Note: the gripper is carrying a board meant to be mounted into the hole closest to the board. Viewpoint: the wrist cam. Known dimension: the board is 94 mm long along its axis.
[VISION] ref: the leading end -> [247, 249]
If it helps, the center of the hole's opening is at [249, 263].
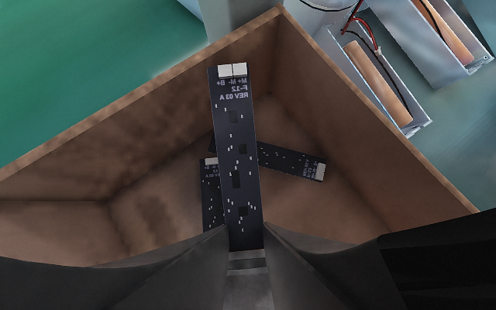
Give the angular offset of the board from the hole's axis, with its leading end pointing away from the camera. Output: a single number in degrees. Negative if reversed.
+2.9

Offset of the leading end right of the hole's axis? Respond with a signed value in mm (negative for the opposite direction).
0

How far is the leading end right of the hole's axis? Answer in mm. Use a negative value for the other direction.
0

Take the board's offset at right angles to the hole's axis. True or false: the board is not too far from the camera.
False

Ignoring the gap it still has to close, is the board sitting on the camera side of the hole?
No

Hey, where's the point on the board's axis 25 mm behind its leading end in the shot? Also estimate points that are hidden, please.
[242, 205]

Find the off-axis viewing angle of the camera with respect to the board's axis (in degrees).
56.1

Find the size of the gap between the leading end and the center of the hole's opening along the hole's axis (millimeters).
2

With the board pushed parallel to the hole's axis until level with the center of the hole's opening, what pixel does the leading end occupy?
[247, 253]

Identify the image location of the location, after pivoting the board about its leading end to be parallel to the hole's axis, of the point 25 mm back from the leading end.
[243, 204]
